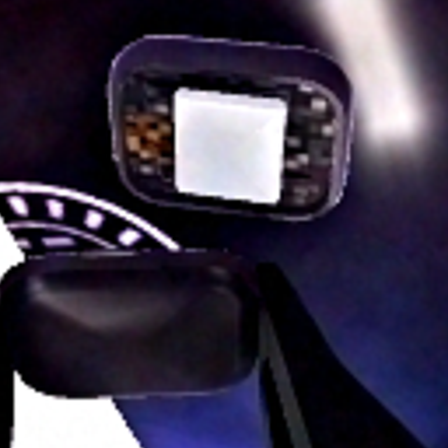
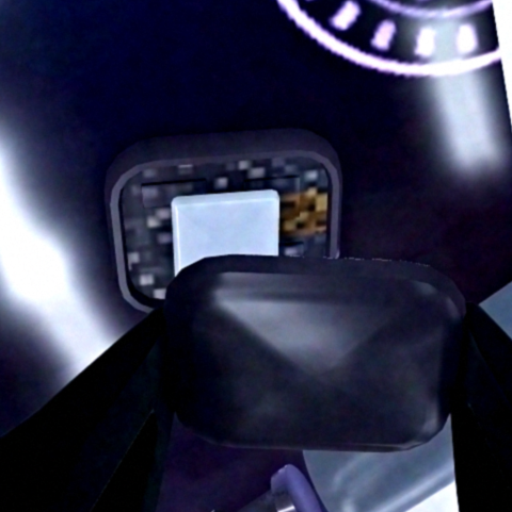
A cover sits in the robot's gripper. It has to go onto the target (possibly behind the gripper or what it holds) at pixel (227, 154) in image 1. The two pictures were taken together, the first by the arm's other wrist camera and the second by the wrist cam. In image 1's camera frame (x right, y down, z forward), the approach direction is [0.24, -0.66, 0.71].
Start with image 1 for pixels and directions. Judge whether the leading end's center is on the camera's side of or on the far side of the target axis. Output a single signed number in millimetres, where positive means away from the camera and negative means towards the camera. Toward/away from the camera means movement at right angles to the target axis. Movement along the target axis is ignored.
9.2

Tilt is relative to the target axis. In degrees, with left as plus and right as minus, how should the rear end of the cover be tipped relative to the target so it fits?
+12.7°

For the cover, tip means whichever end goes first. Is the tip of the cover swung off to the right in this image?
No.

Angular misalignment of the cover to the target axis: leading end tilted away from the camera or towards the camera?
Away

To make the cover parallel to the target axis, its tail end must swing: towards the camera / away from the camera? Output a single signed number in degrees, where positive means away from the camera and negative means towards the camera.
4.0

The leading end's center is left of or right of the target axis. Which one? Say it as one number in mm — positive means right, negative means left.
-8.3

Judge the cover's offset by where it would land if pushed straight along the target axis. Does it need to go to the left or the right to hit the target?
right
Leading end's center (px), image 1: [131, 322]
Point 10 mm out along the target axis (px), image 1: [218, 192]
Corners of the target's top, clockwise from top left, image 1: [171, 97], [285, 110], [278, 207], [174, 194]
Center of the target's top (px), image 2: [227, 253]
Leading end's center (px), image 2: [314, 351]
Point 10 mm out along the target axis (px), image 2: [231, 287]
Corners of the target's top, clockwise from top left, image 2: [170, 204], [281, 195], [278, 297], [175, 309]
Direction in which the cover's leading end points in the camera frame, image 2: [0.00, -0.43, 0.90]
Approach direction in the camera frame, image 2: [-0.23, -0.41, 0.88]
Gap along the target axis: 35.4 mm
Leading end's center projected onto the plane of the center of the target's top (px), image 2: [279, 216]
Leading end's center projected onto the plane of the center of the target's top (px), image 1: [175, 177]
